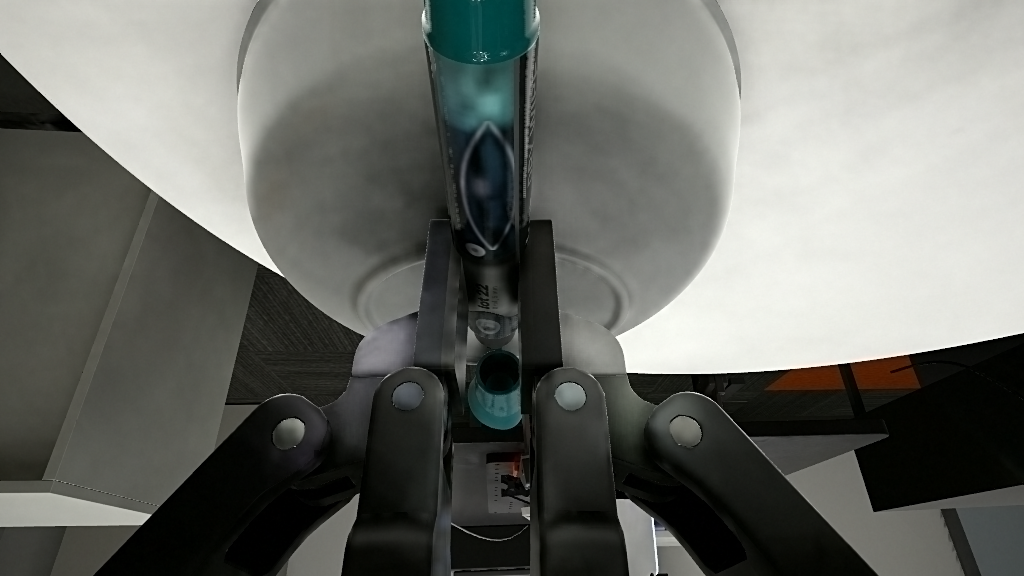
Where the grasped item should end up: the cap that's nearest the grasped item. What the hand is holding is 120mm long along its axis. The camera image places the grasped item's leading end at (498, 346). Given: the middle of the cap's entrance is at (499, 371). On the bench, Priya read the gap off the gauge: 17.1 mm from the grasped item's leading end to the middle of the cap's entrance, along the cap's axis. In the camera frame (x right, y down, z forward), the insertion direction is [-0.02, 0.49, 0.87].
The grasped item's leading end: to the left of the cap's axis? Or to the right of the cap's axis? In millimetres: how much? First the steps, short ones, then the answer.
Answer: Leading end at (498, 346), cap at (499, 371)
Gap along the axis ≈ 17.1 mm
Pushed straight in, it lands at (498, 366)
Its miss has a component of 1.2 px to the left
Scale that way ≈ 2.96 px/mm
Offset = 1.2 / 2.96 = 0.4 mm
Final answer: 0.4 mm left

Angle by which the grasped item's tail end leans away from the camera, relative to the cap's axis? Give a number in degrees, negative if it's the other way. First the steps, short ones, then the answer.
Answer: Leading end at (498, 346)
50 mm back along its center line: (495, 261)
If it were straight, that would be at (496, 260)
The difference has a component of 1.2 px nearer to the camera
At about 3.69 px/mm, that's 1.2 / 3.69 = 0.3 mm
Its tail end leans asin(0.3 / 50) = 0° that way
Final answer: 0

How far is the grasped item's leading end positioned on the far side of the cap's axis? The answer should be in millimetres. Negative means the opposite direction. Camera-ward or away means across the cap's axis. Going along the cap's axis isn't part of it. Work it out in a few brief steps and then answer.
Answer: Leading end at (498, 346), cap at (499, 371)
Gap along the axis ≈ 17.1 mm
Pushed straight in, it lands at (498, 366)
Its miss has a component of 5.5 px further from the camera
Scale that way ≈ 2.8 px/mm
Offset = 5.5 / 2.8 = 2.0 mm
Final answer: +2.0

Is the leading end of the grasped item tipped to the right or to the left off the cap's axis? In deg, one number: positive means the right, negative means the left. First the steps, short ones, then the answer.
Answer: Leading end at (498, 346)
50 mm back along its center line: (495, 261)
If it were straight, that would be at (496, 260)
The difference has a component of 1.8 px to the left
At about 4.35 px/mm, that's 1.8 / 4.35 = 0.4 mm
Its tail end leans asin(0.4 / 50) = 0° that way
Final answer: 0
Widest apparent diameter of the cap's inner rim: 41 px
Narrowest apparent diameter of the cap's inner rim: 38 px
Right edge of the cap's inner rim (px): (519, 371)
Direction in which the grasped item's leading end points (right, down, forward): [-0.01, 0.48, 0.88]
